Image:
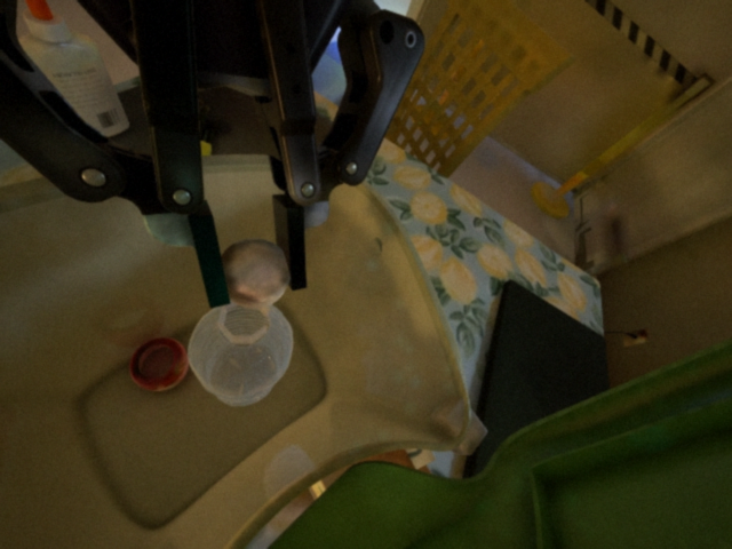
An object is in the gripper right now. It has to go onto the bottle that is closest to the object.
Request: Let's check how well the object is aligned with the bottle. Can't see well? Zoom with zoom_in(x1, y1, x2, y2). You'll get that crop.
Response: zoom_in(170, 230, 310, 370)
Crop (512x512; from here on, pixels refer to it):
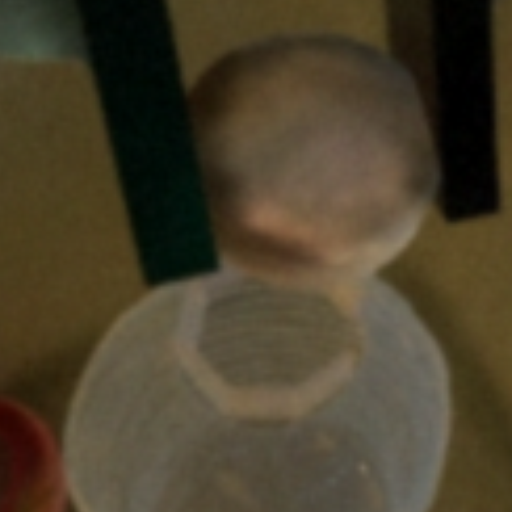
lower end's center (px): (309, 179)
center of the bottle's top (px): (273, 317)
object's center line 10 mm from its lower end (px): (314, 150)
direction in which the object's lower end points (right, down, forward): [-0.39, 0.35, 0.85]
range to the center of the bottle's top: 14.9 cm
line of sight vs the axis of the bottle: 19°
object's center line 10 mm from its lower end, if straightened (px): (311, 142)
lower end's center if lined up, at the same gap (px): (272, 271)
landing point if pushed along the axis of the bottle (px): (307, 232)
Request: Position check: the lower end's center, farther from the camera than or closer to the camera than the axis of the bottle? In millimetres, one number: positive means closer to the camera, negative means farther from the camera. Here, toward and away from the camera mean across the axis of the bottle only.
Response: -12.0
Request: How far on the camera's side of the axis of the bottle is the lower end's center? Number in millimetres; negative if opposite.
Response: -12.0
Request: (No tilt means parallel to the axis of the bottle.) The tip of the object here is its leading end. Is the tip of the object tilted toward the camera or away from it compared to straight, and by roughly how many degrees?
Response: Away from the camera, 6°
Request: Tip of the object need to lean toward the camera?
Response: Yes
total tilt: 6°
